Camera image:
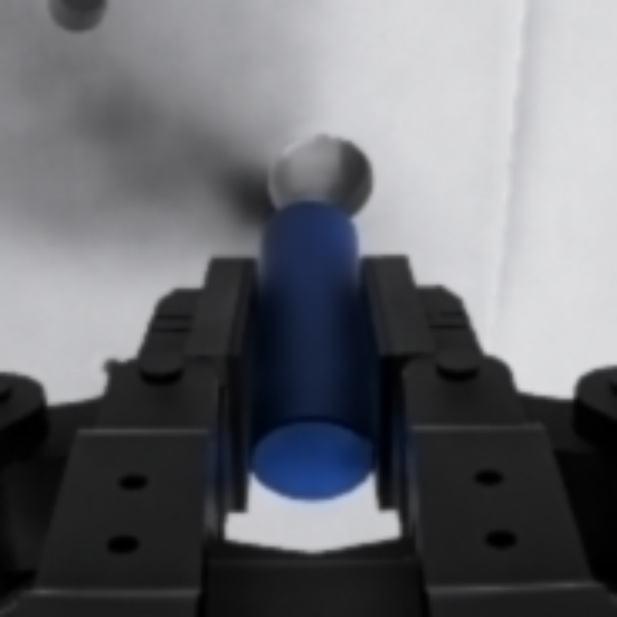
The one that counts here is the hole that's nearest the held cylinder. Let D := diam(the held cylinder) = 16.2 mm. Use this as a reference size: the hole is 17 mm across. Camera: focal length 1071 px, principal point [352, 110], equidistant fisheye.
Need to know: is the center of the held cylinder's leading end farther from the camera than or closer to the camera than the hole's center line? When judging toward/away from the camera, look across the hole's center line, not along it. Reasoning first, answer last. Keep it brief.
Leading end at [308, 240], hole at [320, 183]
Gap along the axis ≈ 6.3 mm
Pushed straight in, it lands at [305, 221]
Its miss has a component of 34.9 px farther from the camera
Scale that way ≈ 5.19 px/mm
Offset = 34.9 / 5.19 = 6.7 mm
So: farther
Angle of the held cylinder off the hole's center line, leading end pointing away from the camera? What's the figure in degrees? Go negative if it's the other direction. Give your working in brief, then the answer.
If it were straight, the held cylinder would be seen about 32° from end-on
It's seen about 35° from end-on
Its tail end leans 35 - 32 = 3° farther from the camera, so its leading end points closer to the camera
So: -3
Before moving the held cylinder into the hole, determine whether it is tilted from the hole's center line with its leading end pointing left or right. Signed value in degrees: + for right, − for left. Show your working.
Leading end at [308, 240]
30 mm back along its center line: [310, 363]
If it were straight, that would be at [326, 353]
The difference has a component of 18.0 px left
At about 7.15 px/mm, that's 18.0 / 7.15 = 2.5 mm
Its tail end leans asin(2.5 / 30) = 5° that way, so its leading end points right
So: 5
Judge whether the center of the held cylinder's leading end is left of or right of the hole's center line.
left
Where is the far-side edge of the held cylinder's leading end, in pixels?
[316, 279]
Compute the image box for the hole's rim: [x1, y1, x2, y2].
[268, 136, 372, 227]
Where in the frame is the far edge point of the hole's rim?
[328, 227]
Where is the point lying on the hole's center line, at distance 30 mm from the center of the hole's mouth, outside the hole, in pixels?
[340, 285]
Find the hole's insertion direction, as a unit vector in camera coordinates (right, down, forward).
[-0.12, -0.42, 0.90]
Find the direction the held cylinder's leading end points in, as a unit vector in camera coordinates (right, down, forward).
[-0.04, -0.48, 0.88]
